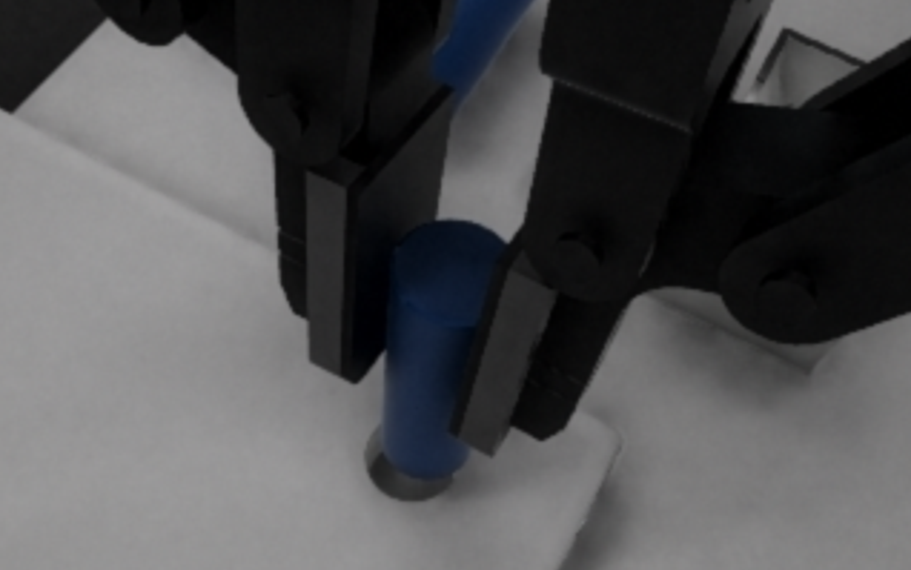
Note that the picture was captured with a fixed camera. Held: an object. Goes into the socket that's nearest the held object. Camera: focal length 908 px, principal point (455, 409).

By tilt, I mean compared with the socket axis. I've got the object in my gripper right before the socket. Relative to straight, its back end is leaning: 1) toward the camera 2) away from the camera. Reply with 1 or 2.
2

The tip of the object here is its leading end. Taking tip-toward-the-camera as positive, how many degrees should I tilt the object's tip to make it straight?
-3 degrees

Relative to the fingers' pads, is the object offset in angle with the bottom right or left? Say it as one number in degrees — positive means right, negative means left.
-1

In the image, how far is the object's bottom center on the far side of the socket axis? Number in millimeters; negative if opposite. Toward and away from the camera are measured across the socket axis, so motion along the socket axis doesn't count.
+0.6

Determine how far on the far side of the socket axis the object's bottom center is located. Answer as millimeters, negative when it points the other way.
+0.6

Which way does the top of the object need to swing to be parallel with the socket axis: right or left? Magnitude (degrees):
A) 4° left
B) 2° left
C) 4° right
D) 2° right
B

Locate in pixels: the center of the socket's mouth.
(412, 456)

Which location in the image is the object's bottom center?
(426, 437)

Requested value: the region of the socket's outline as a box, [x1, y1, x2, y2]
[365, 413, 459, 501]

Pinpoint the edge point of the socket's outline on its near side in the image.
(409, 501)

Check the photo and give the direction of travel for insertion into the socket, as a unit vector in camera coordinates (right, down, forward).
[-0.06, 0.40, 0.91]

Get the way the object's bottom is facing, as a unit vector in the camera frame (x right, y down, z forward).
[-0.10, 0.44, 0.89]

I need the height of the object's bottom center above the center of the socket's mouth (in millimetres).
7.9 mm

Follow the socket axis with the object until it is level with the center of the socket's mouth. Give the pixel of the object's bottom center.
(425, 454)

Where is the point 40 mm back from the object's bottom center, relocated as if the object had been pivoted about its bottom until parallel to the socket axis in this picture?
(437, 324)

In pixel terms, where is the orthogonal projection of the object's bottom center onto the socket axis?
(413, 440)
